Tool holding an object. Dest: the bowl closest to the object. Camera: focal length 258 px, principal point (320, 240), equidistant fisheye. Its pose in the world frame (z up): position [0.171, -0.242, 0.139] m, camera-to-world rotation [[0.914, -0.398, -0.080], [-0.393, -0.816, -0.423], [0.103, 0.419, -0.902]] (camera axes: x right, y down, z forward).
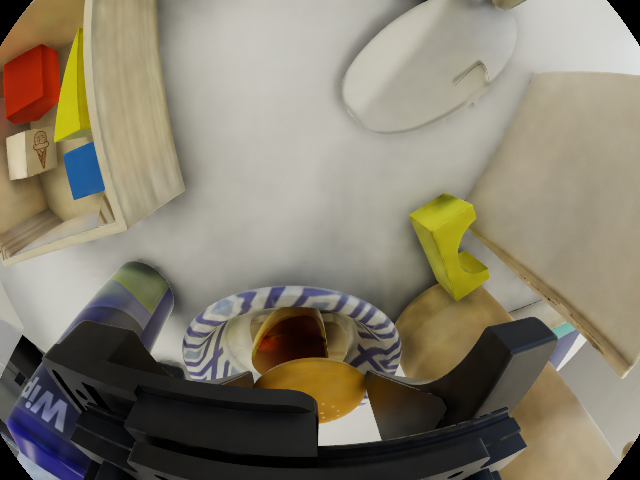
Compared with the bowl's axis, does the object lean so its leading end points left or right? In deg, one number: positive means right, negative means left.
-1
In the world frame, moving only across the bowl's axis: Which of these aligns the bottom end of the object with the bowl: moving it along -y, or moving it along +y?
+y
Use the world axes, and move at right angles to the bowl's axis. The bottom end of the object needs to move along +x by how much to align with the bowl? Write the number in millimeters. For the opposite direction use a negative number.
-9.5
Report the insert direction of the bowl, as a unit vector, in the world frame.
[0.00, 0.00, -1.00]
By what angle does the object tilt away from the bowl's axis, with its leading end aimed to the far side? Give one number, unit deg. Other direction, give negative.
-1
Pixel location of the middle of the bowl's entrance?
(292, 379)
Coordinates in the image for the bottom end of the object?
(308, 387)
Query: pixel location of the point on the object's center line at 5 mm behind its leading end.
(309, 393)
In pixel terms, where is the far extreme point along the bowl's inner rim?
(297, 419)
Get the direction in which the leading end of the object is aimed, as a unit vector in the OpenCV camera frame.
[-0.11, -0.43, 0.90]
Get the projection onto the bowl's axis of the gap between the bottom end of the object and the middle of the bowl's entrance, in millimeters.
7.8 mm
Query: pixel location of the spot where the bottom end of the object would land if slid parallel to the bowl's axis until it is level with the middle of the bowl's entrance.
(307, 378)
